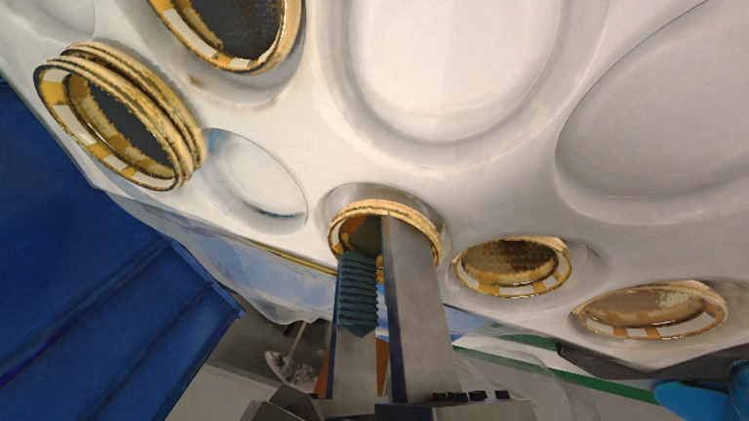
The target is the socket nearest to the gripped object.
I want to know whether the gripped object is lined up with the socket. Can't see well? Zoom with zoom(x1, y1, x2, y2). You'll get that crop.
zoom(240, 30, 560, 350)
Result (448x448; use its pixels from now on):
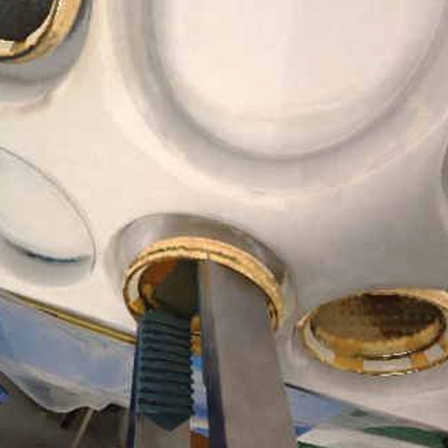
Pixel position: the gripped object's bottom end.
(202, 293)
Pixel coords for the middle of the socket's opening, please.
(194, 289)
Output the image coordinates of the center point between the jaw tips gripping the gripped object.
(192, 298)
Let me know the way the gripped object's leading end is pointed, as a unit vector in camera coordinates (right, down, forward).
[0.23, -0.66, 0.71]
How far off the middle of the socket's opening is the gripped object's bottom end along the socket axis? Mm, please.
4 mm
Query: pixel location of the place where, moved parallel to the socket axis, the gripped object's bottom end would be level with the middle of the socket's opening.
(204, 287)
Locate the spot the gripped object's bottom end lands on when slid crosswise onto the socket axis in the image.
(192, 296)
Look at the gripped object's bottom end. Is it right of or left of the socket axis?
Right
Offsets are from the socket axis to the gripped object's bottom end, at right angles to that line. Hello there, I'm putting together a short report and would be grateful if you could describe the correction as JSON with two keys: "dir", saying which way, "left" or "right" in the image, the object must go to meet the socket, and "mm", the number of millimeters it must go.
{"dir": "left", "mm": 4}
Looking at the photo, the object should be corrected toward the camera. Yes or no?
No
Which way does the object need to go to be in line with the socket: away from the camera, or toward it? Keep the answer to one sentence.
It needs to go away from the camera.
